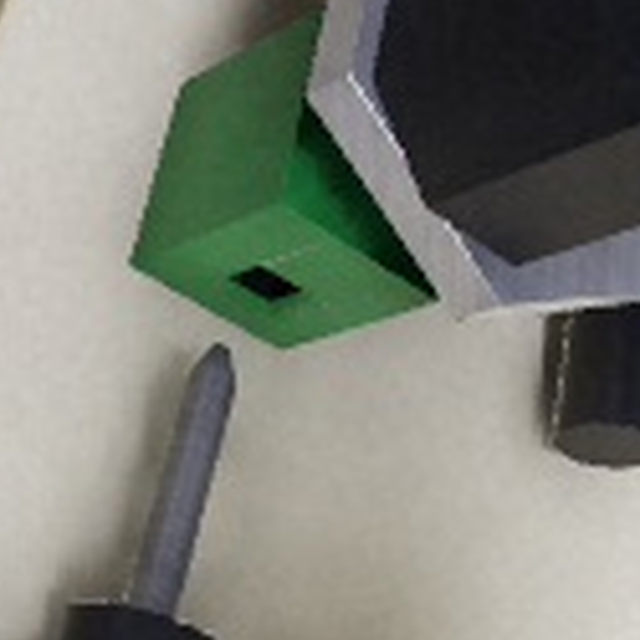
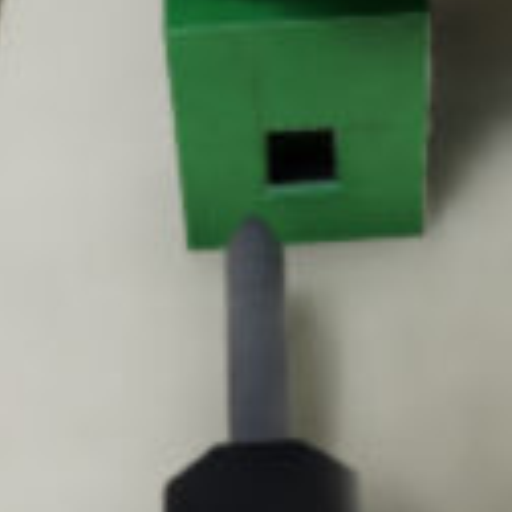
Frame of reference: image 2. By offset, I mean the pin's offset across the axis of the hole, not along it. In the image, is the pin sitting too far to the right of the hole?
No

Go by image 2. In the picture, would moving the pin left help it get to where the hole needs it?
No

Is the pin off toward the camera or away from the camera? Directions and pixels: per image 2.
toward the camera

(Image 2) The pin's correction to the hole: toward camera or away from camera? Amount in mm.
Away from camera, 1.7 mm.

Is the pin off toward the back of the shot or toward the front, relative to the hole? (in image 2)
Toward the front
